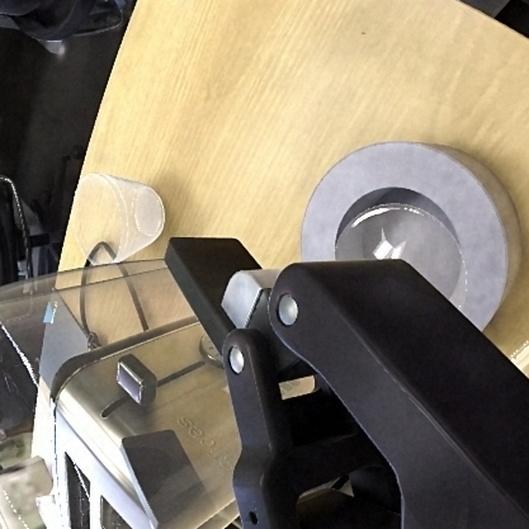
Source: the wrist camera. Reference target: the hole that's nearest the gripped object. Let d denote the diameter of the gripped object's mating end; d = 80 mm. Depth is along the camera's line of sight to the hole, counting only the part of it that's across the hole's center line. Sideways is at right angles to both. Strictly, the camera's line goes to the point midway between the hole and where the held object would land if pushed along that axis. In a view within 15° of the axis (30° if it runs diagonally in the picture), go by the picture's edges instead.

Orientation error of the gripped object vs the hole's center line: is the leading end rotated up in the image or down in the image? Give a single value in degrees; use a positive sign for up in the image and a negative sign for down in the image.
-1
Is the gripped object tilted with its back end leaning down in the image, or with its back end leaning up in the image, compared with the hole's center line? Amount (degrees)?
Up, 1°
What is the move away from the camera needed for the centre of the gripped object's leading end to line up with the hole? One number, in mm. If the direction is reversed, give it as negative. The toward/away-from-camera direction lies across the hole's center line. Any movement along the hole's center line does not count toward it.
6.7
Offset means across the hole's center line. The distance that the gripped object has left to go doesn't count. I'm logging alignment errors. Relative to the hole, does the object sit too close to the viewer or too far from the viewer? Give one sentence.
It sits too close to the viewer.
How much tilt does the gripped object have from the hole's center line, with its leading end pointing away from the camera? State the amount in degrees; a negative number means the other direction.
-1
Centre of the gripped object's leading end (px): [396, 277]
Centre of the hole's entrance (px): [394, 256]
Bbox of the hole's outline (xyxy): [335, 187, 461, 322]
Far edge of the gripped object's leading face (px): [342, 304]
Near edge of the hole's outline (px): [452, 224]
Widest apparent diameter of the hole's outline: 138 px
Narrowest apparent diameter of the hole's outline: 124 px
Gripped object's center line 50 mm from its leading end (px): [351, 301]
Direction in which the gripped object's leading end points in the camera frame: [0.59, -0.13, 0.79]
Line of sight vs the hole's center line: 26°
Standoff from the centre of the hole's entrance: 23.5 mm
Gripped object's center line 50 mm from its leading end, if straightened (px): [353, 301]
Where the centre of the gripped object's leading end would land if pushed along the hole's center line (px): [412, 268]
